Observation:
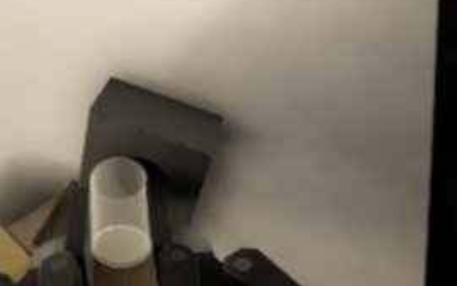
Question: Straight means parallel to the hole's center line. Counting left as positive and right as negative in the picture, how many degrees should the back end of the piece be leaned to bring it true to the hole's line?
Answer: 20.7°
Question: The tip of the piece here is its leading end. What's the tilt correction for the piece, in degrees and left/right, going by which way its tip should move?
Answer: 20.7° right
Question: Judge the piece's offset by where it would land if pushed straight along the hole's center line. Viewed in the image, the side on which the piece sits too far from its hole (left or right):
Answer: Left
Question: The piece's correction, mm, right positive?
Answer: 8.9 mm
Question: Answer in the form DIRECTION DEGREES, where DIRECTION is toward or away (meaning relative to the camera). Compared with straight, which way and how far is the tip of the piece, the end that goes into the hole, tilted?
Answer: away 8.4
